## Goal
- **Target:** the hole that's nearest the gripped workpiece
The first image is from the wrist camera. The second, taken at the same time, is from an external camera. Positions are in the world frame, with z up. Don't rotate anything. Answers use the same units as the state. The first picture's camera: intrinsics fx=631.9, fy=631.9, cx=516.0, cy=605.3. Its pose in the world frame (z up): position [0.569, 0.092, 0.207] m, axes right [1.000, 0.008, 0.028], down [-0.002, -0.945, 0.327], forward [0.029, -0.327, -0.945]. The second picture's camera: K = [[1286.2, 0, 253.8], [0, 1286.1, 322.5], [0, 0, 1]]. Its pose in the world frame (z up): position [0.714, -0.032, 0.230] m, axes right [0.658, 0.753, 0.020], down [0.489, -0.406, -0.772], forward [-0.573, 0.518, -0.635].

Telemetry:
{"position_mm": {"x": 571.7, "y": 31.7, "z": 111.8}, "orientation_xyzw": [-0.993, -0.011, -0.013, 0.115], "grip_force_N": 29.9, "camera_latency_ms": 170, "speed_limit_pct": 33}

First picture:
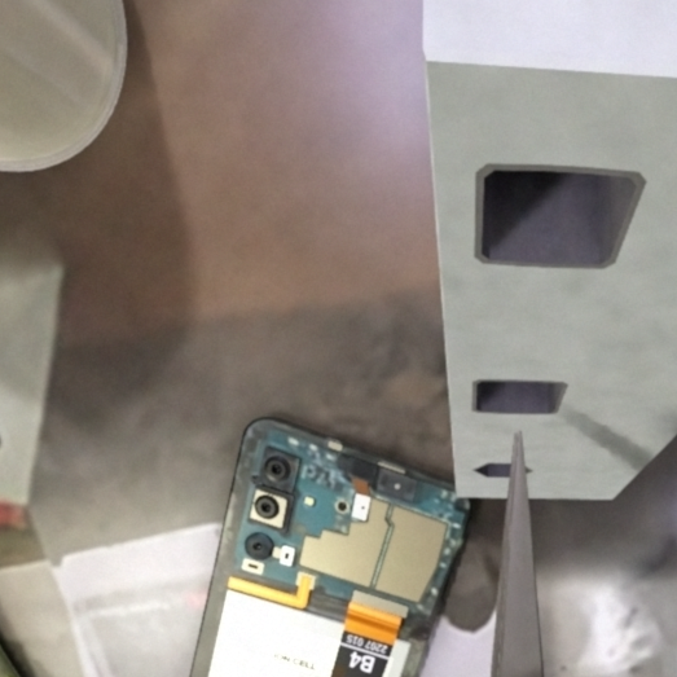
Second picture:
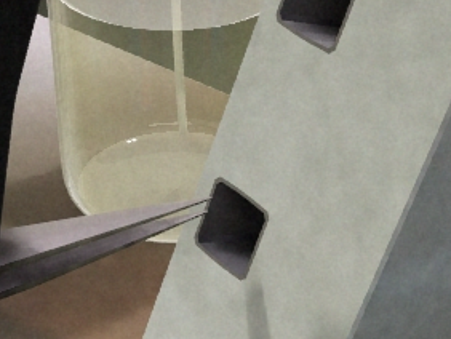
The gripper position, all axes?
{"x": 571.7, "y": 31.7, "z": 111.8}
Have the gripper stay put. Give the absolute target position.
{"x": 571.7, "y": 31.7, "z": 111.8}
